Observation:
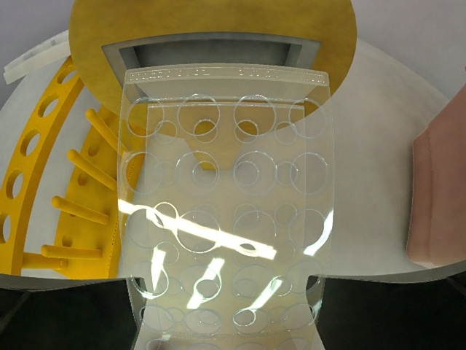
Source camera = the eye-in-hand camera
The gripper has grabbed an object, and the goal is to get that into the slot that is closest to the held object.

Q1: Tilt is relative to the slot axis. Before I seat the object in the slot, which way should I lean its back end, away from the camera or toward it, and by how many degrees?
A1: Toward the camera, by 20 degrees.
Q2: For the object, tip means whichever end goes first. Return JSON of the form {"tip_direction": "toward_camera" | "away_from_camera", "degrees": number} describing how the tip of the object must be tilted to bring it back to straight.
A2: {"tip_direction": "away_from_camera", "degrees": 20}
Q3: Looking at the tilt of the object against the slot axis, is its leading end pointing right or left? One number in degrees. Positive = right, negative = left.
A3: 0
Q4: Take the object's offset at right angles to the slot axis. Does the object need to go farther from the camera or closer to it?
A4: Farther from the camera, by 1 mm.
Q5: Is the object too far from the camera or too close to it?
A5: Too close to the camera, by 1 mm.
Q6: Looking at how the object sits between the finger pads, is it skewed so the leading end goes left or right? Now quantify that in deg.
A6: right, 1°
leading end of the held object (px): [226, 82]
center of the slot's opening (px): [209, 70]
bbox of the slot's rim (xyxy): [118, 45, 302, 99]
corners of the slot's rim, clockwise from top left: [118, 48], [302, 45], [284, 97], [140, 99]
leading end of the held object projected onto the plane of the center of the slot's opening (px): [226, 69]
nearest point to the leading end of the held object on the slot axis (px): [208, 84]
